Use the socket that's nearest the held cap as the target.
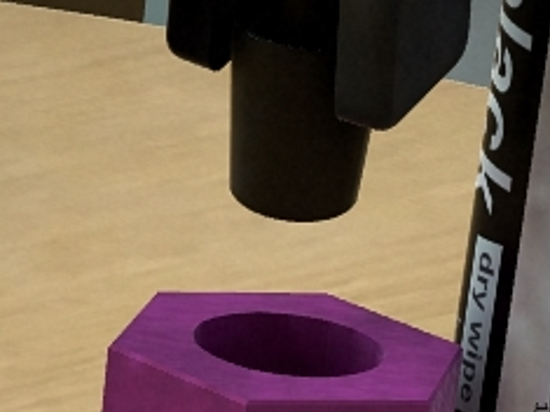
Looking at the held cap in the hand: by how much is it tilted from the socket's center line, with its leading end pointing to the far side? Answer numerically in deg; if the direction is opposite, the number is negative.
+12
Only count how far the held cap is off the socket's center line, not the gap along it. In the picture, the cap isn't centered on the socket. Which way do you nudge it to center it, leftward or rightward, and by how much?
Rightward, 2 mm
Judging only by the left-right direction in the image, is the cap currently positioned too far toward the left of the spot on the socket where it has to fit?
Yes
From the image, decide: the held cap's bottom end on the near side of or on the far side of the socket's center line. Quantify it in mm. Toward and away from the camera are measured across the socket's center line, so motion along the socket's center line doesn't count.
0 mm
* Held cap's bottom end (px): (293, 192)
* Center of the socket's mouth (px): (289, 344)
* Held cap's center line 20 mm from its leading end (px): (309, 37)
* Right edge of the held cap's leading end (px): (358, 199)
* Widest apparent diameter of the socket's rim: 191 px
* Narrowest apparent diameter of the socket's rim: 61 px
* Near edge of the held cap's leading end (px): (289, 223)
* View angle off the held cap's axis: 62°
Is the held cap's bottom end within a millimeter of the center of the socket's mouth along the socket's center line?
No
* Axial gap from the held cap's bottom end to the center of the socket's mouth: 19 mm
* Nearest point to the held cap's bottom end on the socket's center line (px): (307, 193)
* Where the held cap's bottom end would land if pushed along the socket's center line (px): (275, 343)
